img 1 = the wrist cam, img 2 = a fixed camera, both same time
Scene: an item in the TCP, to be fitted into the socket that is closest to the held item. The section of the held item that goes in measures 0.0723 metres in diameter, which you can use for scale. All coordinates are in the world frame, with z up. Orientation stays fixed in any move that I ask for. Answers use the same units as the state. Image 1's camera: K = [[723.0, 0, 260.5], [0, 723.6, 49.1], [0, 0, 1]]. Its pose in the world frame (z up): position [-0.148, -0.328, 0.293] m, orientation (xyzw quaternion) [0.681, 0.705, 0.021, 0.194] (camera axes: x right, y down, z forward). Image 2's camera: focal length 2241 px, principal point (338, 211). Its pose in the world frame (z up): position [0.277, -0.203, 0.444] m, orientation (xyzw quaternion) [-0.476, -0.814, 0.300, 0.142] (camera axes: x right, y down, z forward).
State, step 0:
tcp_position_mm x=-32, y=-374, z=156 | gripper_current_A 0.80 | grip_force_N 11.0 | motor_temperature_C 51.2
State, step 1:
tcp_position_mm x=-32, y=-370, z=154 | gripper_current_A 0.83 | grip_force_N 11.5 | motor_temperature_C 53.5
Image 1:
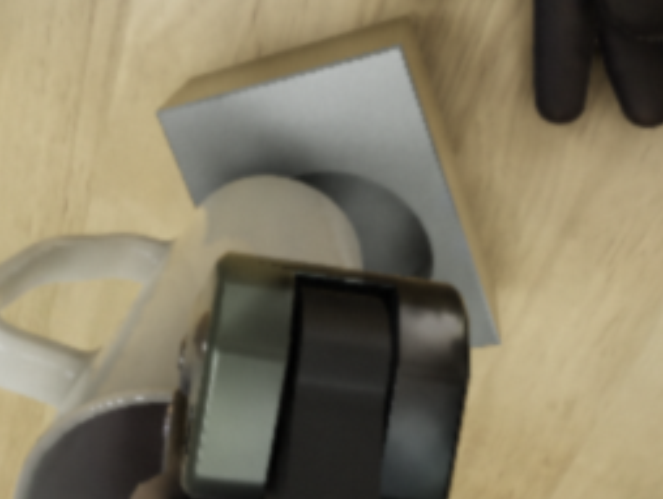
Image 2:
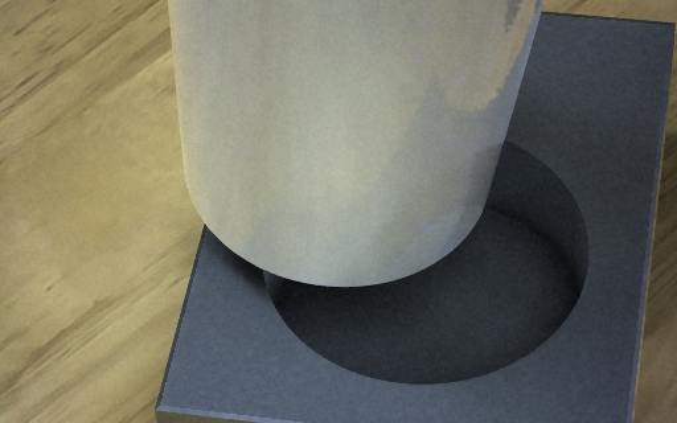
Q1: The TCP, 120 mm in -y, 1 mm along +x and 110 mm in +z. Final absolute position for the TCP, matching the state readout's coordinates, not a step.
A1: x=-31, y=-490, z=264

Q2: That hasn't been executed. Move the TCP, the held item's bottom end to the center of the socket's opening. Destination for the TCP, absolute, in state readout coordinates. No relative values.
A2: x=-29, y=-346, z=143

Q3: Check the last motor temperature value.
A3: 53.5 C
